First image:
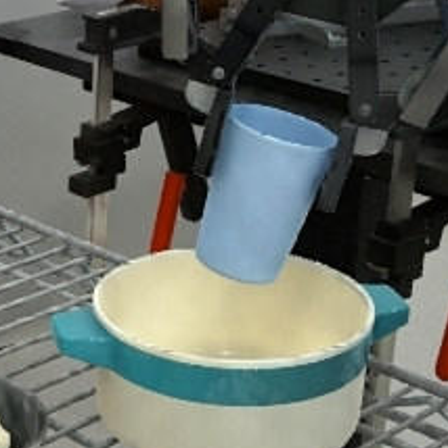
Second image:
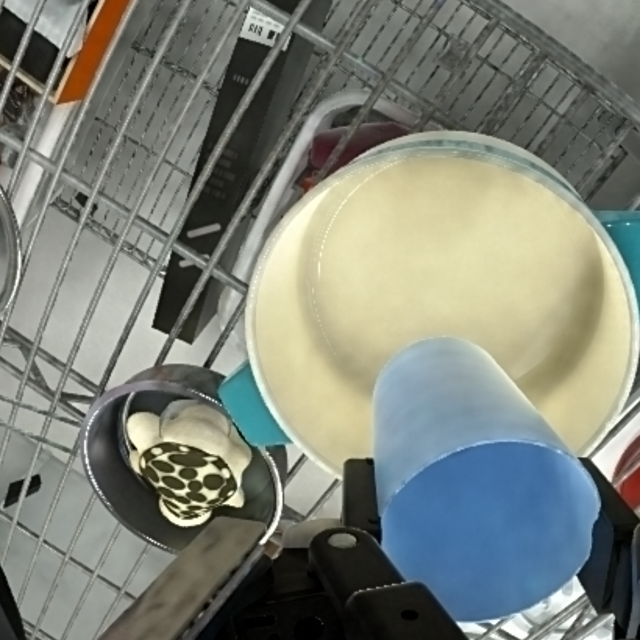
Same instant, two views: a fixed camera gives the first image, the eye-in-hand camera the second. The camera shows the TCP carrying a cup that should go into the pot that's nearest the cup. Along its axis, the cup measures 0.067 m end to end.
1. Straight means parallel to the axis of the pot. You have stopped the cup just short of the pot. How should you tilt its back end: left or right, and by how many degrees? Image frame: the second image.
Left, 13°

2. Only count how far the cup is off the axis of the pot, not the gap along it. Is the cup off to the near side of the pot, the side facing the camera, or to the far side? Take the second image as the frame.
far

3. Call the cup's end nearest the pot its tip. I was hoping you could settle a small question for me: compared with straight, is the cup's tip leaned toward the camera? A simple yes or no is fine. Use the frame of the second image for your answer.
No

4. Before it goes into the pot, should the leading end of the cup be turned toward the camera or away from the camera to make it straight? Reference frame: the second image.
toward
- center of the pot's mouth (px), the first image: [232, 299]
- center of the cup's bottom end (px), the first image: [236, 266]
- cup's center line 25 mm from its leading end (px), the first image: [253, 214]
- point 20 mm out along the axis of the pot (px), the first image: [234, 258]
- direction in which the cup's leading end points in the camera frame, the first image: [-0.24, 0.89, 0.38]
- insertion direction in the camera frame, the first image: [0.00, 0.92, 0.39]
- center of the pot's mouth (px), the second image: [439, 351]
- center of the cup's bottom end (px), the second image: [438, 396]
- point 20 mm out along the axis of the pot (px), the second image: [434, 383]
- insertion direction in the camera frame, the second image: [0.17, -0.50, 0.85]
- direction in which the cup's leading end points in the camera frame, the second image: [-0.07, -0.45, 0.89]
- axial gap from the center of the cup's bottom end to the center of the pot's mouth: 18.4 mm
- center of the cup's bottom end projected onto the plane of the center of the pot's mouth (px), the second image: [442, 366]
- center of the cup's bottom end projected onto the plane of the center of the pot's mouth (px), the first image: [233, 304]

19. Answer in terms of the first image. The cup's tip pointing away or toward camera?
toward

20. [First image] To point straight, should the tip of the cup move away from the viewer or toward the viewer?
away

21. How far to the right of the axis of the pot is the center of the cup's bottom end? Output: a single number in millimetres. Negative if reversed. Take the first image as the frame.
0.7

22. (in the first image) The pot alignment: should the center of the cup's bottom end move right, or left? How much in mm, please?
0.7 mm left
